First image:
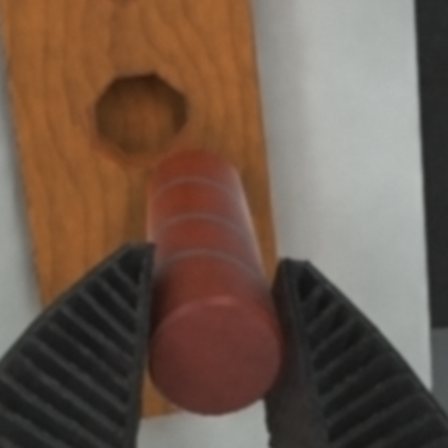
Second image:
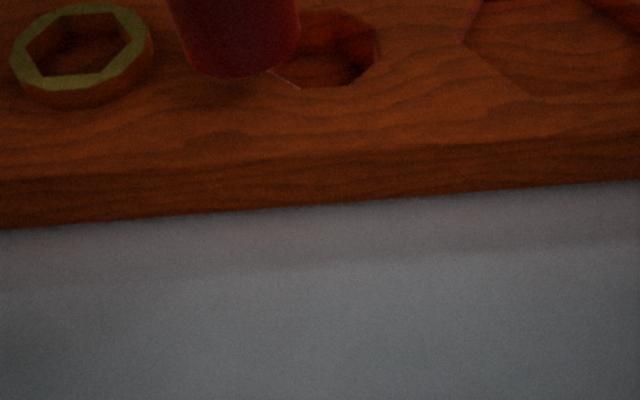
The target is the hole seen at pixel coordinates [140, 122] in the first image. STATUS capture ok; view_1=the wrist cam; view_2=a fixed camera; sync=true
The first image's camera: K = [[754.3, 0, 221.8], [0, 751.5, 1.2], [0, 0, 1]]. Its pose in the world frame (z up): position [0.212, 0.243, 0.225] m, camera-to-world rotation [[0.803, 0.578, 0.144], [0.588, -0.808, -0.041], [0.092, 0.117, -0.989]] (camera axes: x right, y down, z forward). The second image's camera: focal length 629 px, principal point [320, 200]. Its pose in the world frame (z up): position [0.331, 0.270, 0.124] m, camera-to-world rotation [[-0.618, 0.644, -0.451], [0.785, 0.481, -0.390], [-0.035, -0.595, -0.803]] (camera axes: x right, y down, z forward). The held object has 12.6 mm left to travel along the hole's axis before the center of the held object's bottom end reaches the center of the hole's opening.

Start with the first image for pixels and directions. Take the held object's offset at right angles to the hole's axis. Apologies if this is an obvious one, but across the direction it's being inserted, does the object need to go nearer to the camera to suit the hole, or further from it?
nearer
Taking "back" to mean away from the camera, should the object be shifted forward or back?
forward
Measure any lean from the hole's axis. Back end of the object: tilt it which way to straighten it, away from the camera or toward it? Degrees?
Toward the camera, 5.6°
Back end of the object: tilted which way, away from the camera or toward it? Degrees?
Away from the camera, 5.6°
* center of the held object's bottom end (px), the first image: [194, 191]
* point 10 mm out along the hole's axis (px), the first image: [140, 133]
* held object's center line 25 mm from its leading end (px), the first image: [201, 242]
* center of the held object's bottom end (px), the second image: [243, 41]
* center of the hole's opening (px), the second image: [320, 46]
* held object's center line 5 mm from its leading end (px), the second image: [237, 21]
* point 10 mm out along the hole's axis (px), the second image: [319, 10]
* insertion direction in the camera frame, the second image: [0.03, 0.60, 0.80]
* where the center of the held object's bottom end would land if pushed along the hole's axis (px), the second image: [251, 87]
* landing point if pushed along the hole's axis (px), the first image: [191, 174]
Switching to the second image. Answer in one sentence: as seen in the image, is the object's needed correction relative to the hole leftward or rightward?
Its needed correction is rightward.
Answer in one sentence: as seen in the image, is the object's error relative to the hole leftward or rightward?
Its error is leftward.
